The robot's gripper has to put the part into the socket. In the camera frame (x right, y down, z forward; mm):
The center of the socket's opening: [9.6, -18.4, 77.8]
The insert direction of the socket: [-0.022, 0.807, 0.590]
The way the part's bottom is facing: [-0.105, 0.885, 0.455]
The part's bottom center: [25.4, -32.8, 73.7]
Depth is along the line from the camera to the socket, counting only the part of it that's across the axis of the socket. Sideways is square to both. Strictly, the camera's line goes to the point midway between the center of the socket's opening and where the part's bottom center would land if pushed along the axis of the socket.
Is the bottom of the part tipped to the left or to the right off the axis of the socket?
left

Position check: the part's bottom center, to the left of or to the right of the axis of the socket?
right

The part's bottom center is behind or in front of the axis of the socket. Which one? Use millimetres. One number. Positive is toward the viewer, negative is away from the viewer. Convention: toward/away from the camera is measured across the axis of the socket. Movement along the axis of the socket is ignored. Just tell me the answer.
-8.6

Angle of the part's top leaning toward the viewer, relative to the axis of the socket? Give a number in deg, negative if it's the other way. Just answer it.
-9.8
